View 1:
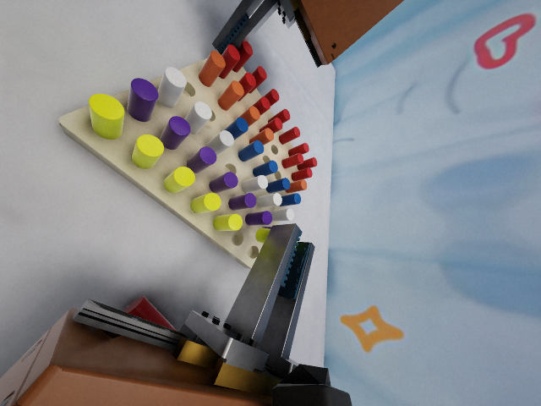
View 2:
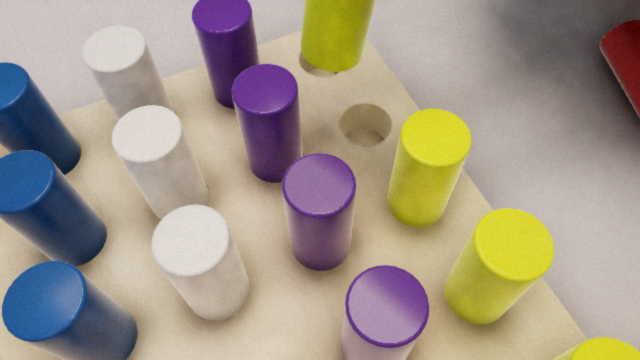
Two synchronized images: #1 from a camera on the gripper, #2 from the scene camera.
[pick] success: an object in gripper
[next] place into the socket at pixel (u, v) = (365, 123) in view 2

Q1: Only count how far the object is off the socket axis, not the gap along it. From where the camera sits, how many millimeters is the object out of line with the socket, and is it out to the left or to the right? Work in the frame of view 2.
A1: 9.4 mm, to the left

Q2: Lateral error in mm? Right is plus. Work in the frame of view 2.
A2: -9.4 mm

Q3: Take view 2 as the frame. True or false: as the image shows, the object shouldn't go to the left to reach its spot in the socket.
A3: True

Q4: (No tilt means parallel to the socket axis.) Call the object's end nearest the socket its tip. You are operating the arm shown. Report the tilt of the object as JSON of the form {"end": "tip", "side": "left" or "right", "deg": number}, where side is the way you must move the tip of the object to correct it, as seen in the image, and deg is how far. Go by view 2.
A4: {"end": "tip", "side": "right", "deg": 6}

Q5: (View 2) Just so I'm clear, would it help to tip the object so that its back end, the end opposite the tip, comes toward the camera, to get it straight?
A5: Yes
